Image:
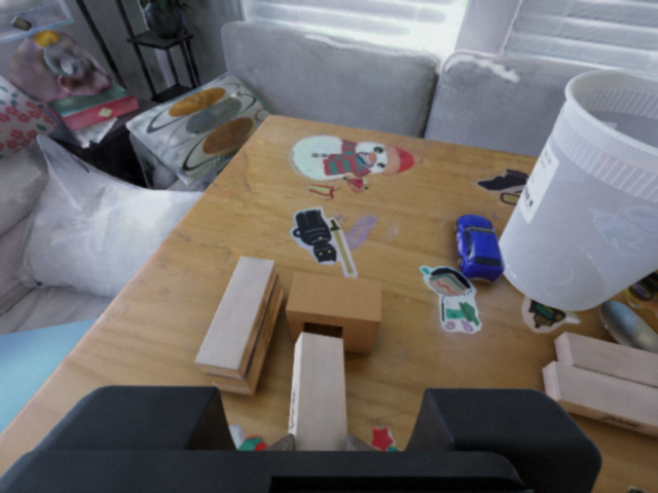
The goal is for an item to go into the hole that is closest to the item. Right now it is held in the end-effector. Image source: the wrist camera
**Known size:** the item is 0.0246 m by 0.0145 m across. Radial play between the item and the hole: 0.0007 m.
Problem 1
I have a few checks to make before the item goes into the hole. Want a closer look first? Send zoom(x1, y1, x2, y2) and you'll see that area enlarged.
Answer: zoom(210, 220, 440, 450)
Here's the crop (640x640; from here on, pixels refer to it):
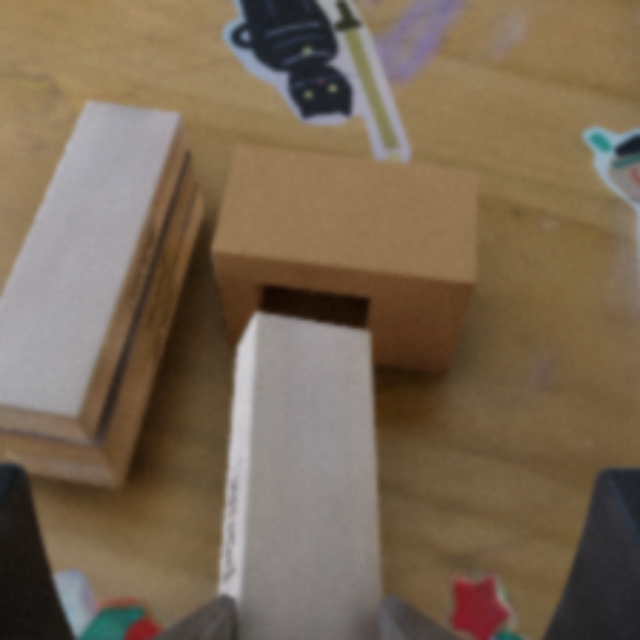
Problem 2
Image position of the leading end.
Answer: [303, 337]
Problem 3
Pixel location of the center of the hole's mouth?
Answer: [312, 306]
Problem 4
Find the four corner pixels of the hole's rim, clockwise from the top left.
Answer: [254, 282], [370, 297], [367, 328], [258, 314]
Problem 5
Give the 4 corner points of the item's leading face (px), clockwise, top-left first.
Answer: [255, 309], [371, 330], [347, 363], [236, 345]
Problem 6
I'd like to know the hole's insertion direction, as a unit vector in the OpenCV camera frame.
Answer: [0.13, -0.75, 0.65]
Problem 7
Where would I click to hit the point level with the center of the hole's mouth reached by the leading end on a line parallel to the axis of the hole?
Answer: [313, 277]
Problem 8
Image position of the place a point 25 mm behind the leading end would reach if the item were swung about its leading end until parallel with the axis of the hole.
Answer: [283, 463]
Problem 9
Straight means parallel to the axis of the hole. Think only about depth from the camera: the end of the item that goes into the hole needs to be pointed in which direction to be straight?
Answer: Toward the camera
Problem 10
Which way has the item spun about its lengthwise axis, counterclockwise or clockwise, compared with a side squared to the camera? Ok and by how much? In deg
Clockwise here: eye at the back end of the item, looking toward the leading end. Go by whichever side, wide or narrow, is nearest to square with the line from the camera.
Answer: 17° clockwise
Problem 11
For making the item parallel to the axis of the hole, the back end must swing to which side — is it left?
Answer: Yes
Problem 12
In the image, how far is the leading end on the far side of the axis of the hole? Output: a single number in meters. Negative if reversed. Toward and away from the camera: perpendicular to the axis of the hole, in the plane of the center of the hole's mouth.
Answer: -0.0141
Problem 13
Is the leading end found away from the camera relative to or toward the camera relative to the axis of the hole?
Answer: Toward
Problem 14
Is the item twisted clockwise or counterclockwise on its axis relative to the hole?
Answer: Clockwise
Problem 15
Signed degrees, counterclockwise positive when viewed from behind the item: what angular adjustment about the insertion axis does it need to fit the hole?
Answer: +18
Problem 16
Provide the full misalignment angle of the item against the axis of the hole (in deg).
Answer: 9
